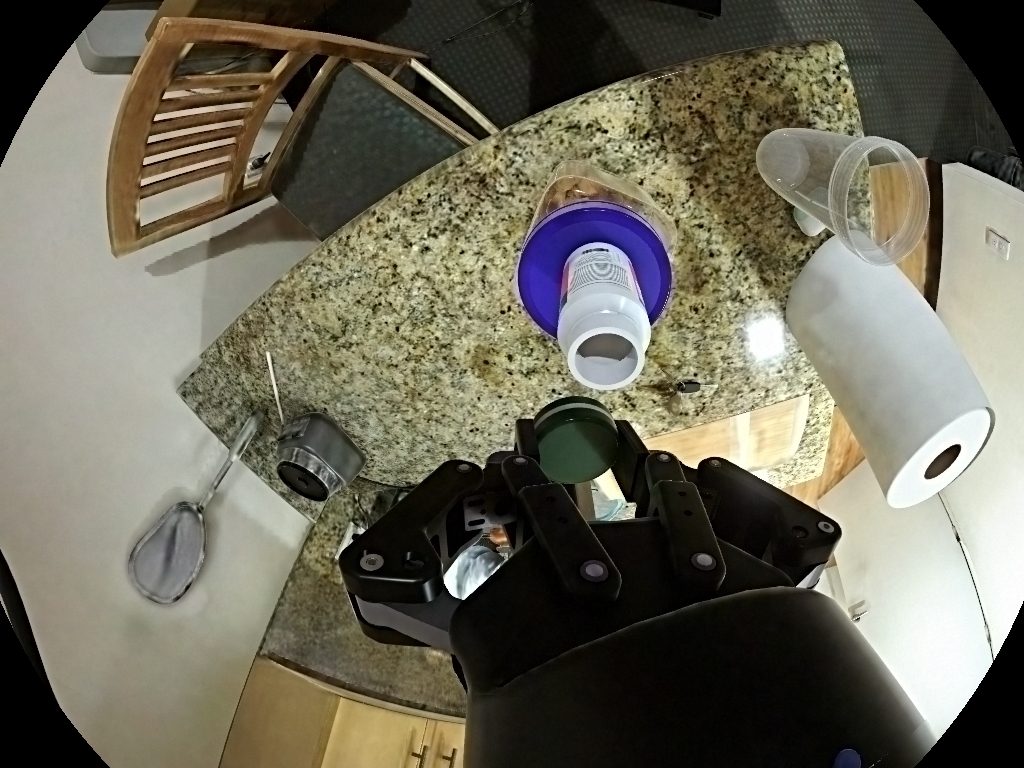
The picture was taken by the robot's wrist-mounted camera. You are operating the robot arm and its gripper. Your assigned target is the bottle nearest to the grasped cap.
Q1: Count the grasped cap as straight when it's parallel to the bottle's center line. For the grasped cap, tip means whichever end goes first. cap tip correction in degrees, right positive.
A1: 9.6
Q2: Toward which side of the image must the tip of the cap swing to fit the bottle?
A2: Right
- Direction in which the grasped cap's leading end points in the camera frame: [0.00, -0.53, 0.85]
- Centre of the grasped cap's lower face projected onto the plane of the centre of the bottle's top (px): (574, 384)
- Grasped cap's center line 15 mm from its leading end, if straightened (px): (570, 457)
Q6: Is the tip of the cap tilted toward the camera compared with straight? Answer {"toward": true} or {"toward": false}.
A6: {"toward": false}
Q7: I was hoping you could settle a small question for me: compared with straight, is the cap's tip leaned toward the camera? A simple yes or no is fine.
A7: No
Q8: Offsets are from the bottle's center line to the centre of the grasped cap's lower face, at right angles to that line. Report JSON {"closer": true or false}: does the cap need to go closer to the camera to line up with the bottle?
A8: {"closer": true}
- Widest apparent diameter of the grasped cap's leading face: 85 px
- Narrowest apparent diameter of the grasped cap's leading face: 65 px
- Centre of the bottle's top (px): (606, 360)
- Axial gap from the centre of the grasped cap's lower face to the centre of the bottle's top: 32.7 mm
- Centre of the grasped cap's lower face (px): (572, 431)
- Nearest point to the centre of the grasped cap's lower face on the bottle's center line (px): (609, 406)
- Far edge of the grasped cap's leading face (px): (574, 462)
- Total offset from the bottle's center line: 22.0 mm
